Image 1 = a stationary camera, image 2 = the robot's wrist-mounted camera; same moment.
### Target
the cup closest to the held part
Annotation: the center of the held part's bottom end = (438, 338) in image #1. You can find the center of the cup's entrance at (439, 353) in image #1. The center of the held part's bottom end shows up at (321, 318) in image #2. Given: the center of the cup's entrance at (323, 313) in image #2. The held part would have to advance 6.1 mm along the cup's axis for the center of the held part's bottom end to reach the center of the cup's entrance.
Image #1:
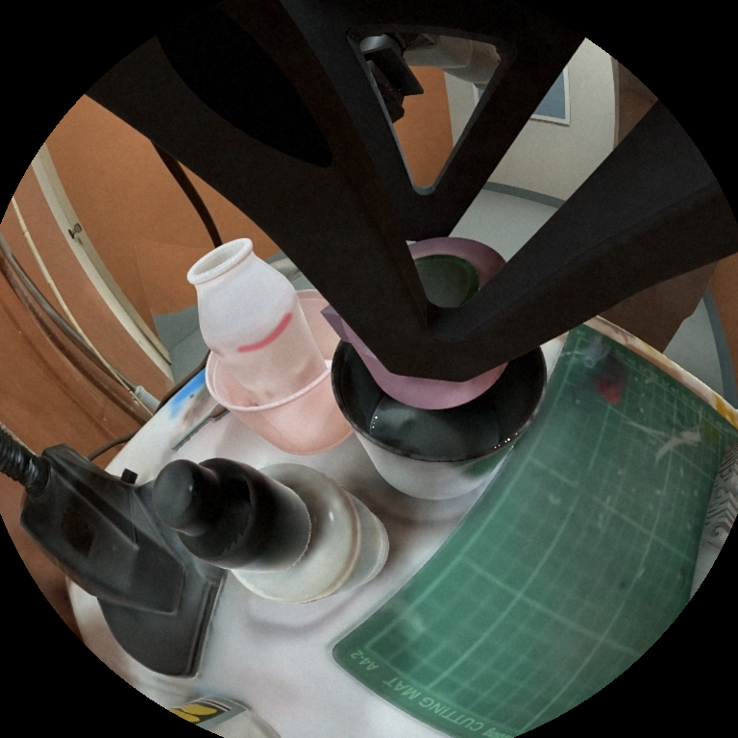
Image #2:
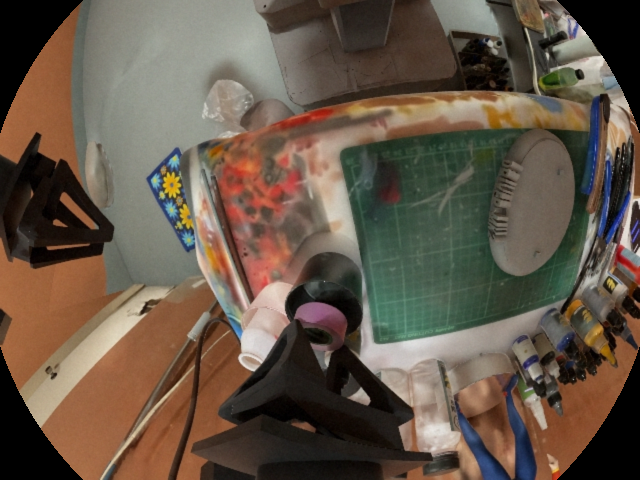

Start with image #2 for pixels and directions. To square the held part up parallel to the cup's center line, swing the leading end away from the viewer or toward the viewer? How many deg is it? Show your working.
Leading end at (321, 318)
10 mm back along its center line: (318, 329)
If it were straight, that would be at (319, 327)
The difference has a component of 2.0 px away from the viewer
At about 0.89 px/mm, that's 2.0 / 0.89 = 2.2 mm
Its tail end leans asin(2.2 / 10) = 13° that way, so its leading end points toward the viewer
Final answer: away, 13°
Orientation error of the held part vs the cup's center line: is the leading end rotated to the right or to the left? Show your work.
Leading end at (321, 318)
10 mm back along its center line: (318, 329)
If it were straight, that would be at (319, 327)
The difference has a component of 0.4 px to the left
At about 1.31 px/mm, that's 0.4 / 1.31 = 0.3 mm
Its tail end leans asin(0.3 / 10) = 2° that way, so its leading end points to the right
Final answer: right
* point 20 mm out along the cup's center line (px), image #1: (439, 297)
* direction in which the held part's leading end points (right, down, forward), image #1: [0.39, 0.54, 0.75]
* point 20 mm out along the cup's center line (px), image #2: (318, 330)
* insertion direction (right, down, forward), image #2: [0.17, -0.39, 0.90]
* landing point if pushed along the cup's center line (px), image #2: (322, 313)
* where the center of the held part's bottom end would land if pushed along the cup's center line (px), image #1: (438, 353)
